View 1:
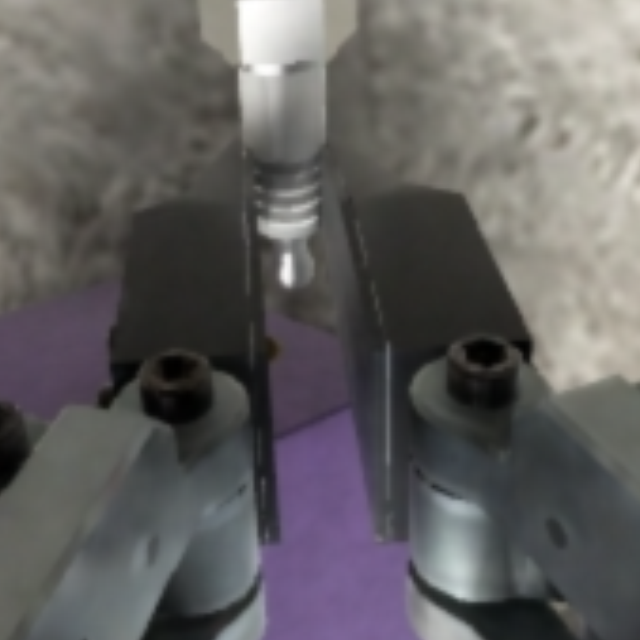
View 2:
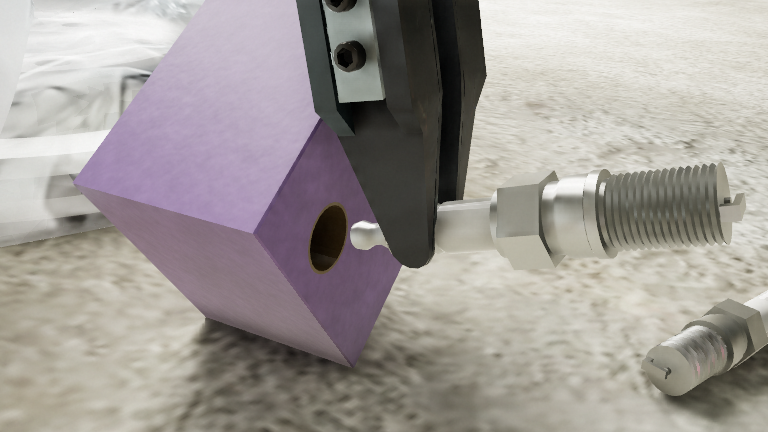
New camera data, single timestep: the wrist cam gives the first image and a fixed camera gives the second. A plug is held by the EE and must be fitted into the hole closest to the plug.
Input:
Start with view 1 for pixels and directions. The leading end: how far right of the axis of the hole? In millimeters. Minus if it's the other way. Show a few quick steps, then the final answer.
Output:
Leading end at [291, 276], hole at [225, 352]
Gap along the axis ≈ 13.7 mm
Pushed straight in, it lands at [298, 368]
Its miss has a component of 71.3 px right
Scale that way ≈ 6.89 px/mm
Offset = 71.3 / 6.89 = 10.3 mm
=> 10.3
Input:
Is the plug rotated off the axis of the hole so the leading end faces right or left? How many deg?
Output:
0 deg
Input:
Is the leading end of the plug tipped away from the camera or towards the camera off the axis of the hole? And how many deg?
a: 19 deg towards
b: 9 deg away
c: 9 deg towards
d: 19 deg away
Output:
d
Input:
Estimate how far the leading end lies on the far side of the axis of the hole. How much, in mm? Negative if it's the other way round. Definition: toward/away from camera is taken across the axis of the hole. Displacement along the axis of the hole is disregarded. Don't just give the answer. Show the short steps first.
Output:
View 1: leading end at [291, 276], hole at [225, 352]
View 2: leading end at [357, 235], hole at [328, 238]
Let g be the gap along the axis, d the offset away from view 1's camera, and s the offset to the right in view 1
s ≈ 10.4 mm
In view 1 it looks 9.5 mm out along the axis: 0.92 g + 0.38 d - 0.01 s = 9.5
In view 2 it looks -2.1 mm across the axis (down is positive): 0.88 d + 0.47 s = -2.1
Solving: g = 13.7 mm, d = -7.9 mm
=> -7.9
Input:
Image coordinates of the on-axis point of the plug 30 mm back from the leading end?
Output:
[281, 80]
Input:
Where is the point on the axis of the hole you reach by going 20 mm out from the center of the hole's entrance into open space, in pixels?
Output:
[213, 223]
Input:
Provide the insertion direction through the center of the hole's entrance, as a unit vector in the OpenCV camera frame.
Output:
[0.08, 0.96, 0.25]
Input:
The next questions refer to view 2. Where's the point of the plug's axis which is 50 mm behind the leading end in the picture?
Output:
[586, 215]
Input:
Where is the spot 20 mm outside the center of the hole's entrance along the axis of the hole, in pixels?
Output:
[403, 258]
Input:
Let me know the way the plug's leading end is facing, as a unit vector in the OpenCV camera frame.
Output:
[-0.84, 0.09, 0.53]
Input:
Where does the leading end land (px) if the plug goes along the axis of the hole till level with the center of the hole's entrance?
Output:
[304, 221]
